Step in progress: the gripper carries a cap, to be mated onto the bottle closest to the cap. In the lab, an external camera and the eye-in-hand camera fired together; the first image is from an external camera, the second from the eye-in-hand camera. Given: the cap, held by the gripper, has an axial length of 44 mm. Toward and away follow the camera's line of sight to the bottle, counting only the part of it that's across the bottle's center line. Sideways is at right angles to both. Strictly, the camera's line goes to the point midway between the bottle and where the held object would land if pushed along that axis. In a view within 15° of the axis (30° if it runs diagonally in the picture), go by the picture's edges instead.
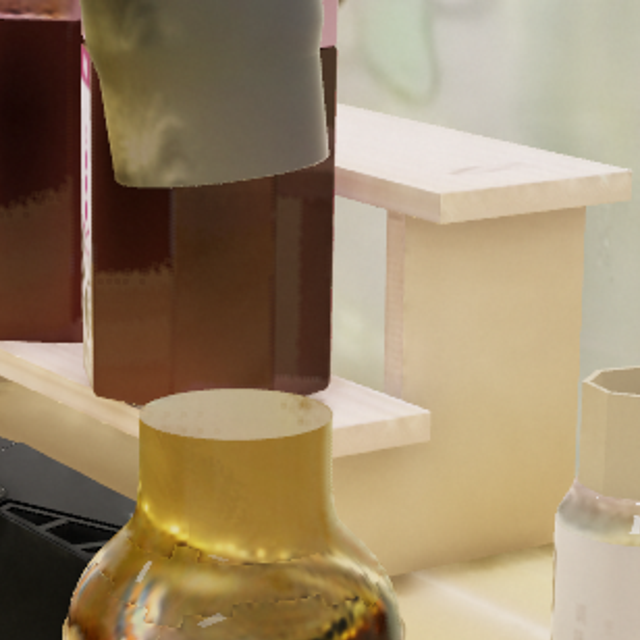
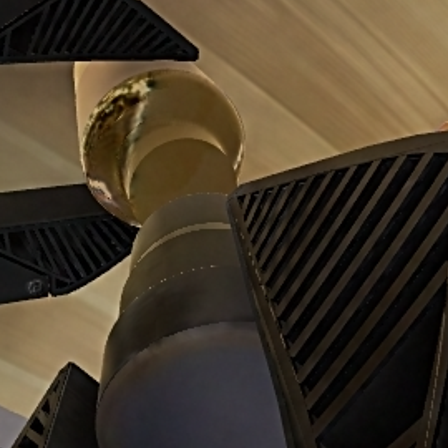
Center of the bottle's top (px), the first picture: (236, 413)
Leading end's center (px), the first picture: (222, 169)
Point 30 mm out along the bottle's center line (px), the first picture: (237, 181)
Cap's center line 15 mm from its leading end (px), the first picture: (207, 48)
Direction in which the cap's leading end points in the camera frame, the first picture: [0.12, 0.96, 0.25]
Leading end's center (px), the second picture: (204, 259)
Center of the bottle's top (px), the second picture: (184, 191)
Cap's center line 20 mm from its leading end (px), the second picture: (214, 320)
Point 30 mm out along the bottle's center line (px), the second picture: (212, 251)
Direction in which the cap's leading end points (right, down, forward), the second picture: [-0.01, -0.51, 0.86]
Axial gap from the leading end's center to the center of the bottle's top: 32 mm
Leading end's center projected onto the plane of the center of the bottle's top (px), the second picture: (176, 195)
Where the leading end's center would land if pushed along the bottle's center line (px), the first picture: (221, 413)
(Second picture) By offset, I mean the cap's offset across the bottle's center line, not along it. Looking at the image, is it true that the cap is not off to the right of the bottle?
Yes
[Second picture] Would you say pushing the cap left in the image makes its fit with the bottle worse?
Yes
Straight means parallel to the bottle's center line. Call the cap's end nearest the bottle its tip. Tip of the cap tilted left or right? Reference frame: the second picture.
Right
